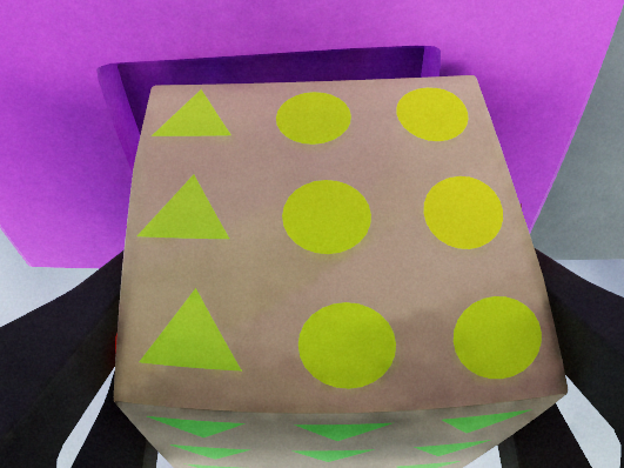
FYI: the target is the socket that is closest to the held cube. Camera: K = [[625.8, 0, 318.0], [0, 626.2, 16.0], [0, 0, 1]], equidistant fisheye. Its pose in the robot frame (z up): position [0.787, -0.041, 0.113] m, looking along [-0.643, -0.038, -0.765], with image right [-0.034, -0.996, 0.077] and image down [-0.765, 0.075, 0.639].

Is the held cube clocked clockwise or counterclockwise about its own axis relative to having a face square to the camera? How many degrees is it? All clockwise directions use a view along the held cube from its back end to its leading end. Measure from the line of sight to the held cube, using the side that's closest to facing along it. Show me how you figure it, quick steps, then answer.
Across its leading end, its midline runs from x=181, y=179 to x=457, y=170
Square to the camera, that would run from x=180, y=177 to x=457, y=171
So it's rolled about 1° counterclockwise
Final answer: 1 degree counterclockwise

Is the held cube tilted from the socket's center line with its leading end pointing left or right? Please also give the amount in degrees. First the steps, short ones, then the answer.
Leading end at x=319, y=177
50 mm back along its center line: x=324, y=420
If it were straight, that would be at x=343, y=420
The difference has a component of 18.7 px left
At about 6.25 px/mm, that's 18.7 / 6.25 = 3.0 mm
Its back end leans asin(3.0 / 50) = 3° that way, so its leading end points right
Final answer: 3 degrees right

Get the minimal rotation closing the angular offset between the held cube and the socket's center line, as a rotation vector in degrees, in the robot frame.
[3, 0, 0]

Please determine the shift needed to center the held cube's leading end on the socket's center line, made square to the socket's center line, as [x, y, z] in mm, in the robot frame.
[0.5, 8.2, 0.0]

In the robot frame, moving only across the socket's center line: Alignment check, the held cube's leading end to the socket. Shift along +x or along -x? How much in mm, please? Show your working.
Move right ≈ -8.2 mm, along [-0.02, -1.00, 0.00]
Move to the far side ≈ -0.3 mm, along [-1.00, 0.02, 0.00]
x: -8.2 × -0.02 + -0.3 × -1.0 = 0.5 mm
Final answer: 0.5 mm +x

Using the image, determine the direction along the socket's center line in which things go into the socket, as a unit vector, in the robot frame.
[0.00, 0.00, -1.00]

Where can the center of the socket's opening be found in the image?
x=277, y=163

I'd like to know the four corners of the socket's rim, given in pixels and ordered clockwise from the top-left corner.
x=90, y=64, x=444, y=41, x=412, y=226, x=162, y=242

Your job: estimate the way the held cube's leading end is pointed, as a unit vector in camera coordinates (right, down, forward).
[-0.02, -0.64, 0.77]

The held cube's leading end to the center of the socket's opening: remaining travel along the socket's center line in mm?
4.1 mm

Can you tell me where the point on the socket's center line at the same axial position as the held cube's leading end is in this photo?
x=278, y=179
